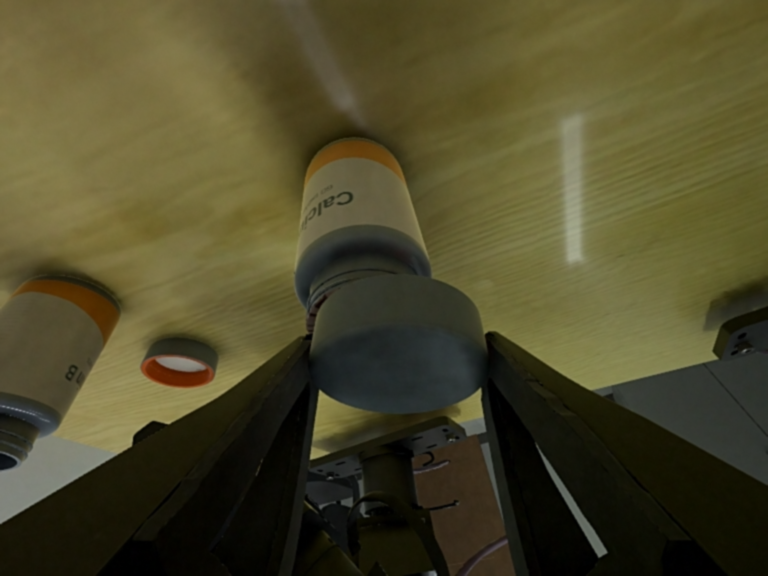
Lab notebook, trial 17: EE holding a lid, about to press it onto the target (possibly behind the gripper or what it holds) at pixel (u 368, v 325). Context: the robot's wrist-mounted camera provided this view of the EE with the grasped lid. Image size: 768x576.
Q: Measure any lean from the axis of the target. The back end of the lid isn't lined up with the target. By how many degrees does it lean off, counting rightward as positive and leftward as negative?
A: -7°
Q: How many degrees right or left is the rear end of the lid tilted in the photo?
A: 7° left.
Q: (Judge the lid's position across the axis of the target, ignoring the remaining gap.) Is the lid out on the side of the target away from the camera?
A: No
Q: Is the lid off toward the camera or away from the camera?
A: toward the camera
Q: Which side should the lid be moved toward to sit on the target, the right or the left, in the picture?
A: left
